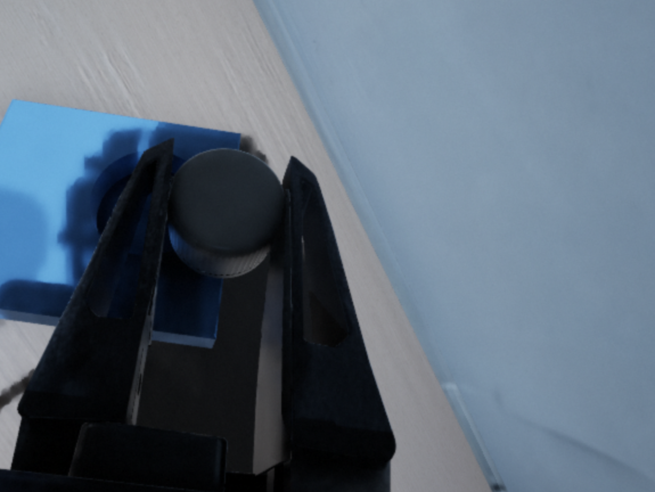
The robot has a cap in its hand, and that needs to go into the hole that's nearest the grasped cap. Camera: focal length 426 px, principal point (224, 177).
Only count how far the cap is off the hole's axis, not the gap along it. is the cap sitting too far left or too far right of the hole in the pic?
too far right
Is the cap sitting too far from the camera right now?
No
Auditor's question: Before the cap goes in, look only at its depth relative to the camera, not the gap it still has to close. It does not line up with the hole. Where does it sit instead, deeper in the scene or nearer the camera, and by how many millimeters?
Nearer the camera, 9.1 mm
